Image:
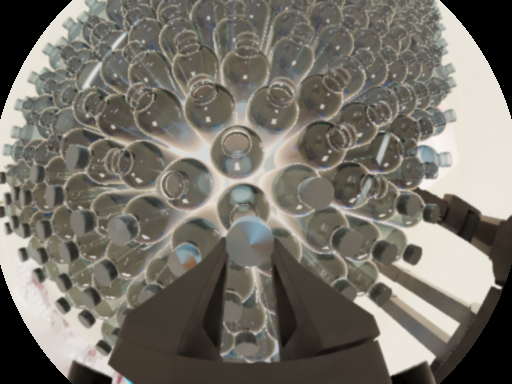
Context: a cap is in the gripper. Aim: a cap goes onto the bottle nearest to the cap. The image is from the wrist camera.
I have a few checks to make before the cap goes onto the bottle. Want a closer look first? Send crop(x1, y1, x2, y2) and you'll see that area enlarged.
crop(210, 180, 310, 280)
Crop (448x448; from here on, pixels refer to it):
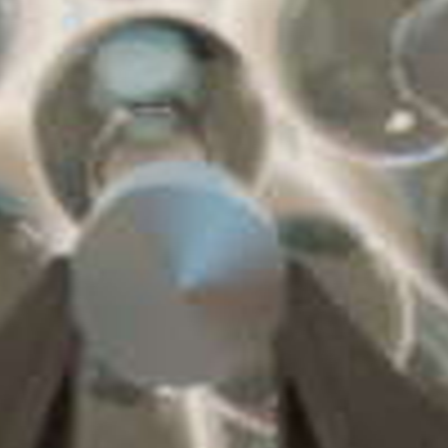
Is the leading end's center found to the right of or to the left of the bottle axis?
right
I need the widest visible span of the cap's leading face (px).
193
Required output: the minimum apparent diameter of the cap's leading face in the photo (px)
182
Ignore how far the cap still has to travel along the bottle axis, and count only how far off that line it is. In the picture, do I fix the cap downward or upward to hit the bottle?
Fix it upward in the picture.
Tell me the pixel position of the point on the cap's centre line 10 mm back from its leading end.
[178, 274]
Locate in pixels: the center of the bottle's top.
[157, 183]
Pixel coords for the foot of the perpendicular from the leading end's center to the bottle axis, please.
[164, 231]
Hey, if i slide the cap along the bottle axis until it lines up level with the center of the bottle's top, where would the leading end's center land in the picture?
[168, 201]
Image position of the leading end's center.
[178, 253]
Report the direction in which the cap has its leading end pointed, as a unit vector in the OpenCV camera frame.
[-0.03, -0.04, 1.00]
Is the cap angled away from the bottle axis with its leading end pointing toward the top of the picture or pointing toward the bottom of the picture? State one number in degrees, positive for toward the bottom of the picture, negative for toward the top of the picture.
1
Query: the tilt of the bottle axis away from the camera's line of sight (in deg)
12
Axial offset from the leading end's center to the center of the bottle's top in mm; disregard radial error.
Hard to tell when looking along the axis: roughly 22 to 38 mm. A side view would help.
